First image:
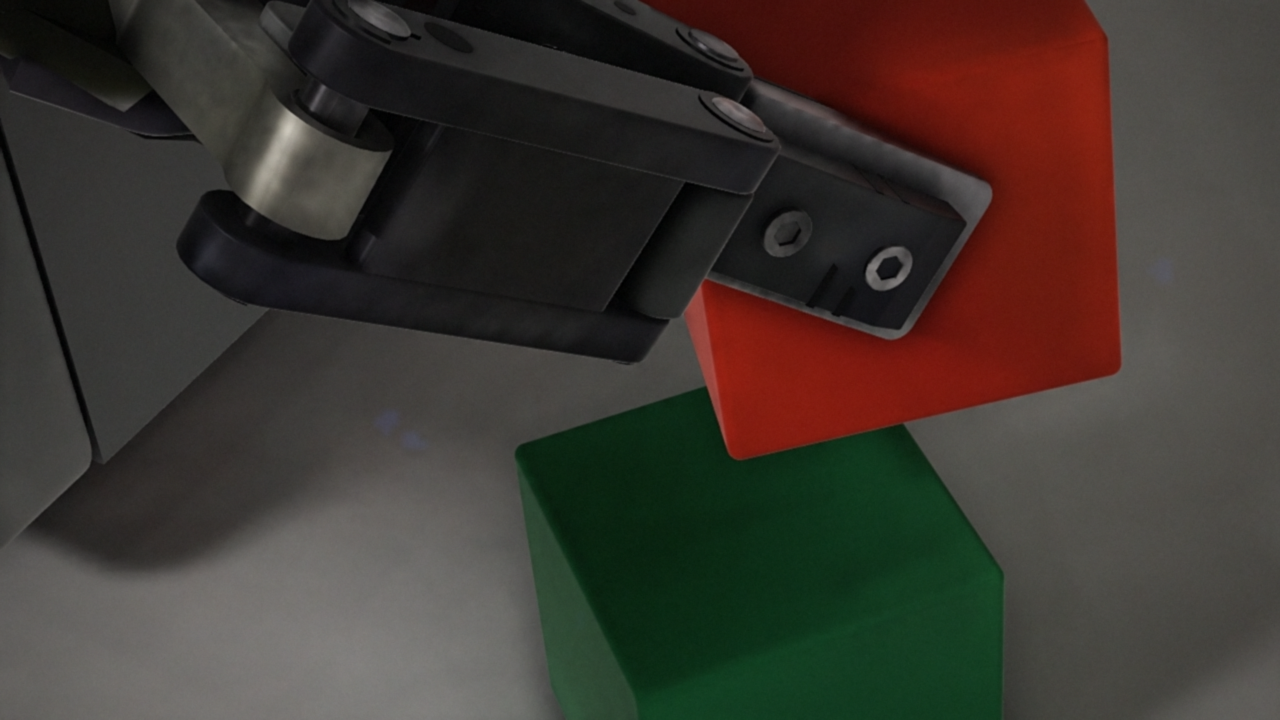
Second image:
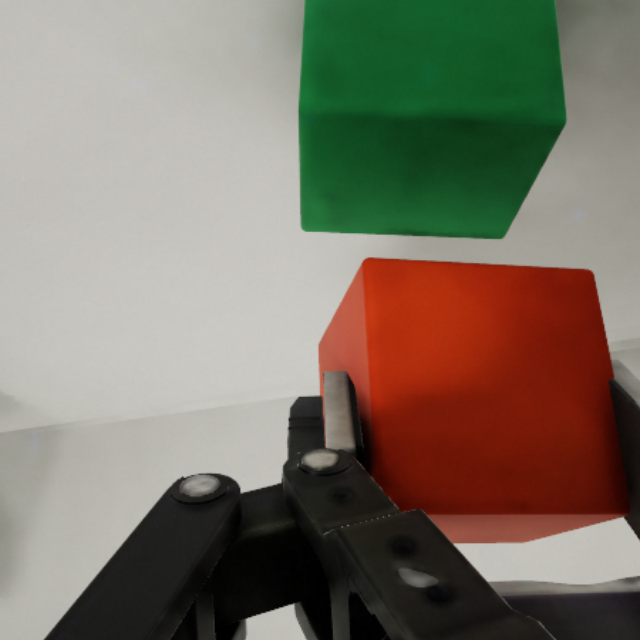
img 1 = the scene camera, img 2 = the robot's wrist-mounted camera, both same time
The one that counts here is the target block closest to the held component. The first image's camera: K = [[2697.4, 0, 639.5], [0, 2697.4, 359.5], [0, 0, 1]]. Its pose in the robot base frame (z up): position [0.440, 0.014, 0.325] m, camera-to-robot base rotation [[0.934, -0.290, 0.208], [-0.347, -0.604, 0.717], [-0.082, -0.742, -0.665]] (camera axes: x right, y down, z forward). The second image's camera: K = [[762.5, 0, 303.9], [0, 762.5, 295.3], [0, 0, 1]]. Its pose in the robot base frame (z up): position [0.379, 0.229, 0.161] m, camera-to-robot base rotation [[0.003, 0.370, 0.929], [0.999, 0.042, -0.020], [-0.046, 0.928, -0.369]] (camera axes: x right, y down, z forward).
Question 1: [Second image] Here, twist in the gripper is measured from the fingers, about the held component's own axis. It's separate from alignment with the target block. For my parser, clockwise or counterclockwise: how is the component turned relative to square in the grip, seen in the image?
clockwise
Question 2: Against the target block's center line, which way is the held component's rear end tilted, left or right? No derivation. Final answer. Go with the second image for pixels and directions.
Right
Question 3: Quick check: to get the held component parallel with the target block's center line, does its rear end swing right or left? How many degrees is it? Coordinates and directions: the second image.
5° left
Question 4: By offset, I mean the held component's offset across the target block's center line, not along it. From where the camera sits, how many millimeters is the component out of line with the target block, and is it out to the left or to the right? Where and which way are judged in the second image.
5.4 mm, to the right
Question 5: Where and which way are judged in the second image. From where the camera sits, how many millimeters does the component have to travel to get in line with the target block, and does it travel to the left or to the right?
5.4 mm, to the left
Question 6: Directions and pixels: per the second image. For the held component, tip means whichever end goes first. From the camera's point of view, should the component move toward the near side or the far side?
Toward the near side.
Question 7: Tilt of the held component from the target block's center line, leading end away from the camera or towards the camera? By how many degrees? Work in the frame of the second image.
1° away
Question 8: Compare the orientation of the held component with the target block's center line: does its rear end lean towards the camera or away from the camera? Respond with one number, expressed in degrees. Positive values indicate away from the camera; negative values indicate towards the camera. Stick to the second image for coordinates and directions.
-1
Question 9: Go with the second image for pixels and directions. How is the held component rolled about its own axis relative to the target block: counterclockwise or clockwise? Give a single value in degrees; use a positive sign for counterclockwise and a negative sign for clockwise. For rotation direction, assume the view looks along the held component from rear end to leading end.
-10
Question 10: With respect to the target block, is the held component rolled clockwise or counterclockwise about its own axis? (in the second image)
Clockwise
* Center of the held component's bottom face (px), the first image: [879, 304]
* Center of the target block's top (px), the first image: [750, 505]
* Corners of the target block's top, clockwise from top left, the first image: [509, 442], [849, 335], [1009, 573], [637, 699]
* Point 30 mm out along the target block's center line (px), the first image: [737, 331]
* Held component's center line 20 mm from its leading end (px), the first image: [865, 178]
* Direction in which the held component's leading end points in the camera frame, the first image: [0.14, 0.77, 0.62]
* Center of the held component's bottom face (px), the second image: [441, 308]
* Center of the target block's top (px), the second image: [415, 186]
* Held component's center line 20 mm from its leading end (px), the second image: [451, 391]
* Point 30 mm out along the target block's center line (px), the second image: [416, 319]
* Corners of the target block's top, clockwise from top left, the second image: [297, 112], [570, 122], [504, 242], [299, 233]
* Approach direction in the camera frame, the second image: [0.05, -0.93, 0.37]
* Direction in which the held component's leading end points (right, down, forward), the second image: [-0.03, -0.91, 0.40]
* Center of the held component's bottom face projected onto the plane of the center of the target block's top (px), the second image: [440, 235]
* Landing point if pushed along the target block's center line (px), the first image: [883, 410]
